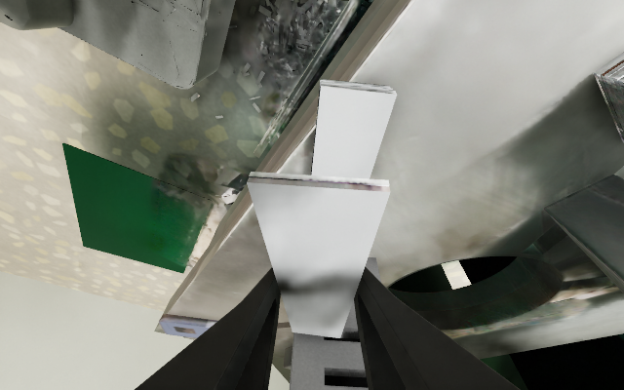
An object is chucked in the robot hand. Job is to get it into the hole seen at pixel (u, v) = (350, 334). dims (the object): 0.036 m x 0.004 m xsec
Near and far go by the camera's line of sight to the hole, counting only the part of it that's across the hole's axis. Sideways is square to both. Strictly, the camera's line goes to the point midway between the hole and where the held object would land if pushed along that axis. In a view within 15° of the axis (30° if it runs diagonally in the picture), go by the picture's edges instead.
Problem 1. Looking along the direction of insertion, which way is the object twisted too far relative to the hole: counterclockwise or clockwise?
clockwise

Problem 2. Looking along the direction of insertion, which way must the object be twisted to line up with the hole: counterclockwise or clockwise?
counterclockwise

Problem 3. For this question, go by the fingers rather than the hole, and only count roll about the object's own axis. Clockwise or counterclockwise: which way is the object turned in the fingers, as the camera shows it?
clockwise

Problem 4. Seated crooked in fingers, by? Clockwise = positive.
+6°

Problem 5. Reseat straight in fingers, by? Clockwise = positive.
-6°

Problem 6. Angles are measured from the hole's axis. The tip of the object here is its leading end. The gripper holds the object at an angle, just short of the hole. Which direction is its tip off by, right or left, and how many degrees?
Right, 3 degrees

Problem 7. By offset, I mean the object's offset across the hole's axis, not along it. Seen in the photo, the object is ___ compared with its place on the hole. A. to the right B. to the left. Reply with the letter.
B

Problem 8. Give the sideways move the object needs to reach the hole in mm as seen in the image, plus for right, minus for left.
+23.0 mm

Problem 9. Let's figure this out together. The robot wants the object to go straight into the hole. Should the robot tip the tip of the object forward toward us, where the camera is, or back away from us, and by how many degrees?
Forward toward us, 6 degrees.

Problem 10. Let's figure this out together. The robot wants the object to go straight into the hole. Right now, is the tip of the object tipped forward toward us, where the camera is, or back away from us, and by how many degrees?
Back away from us, 6 degrees.
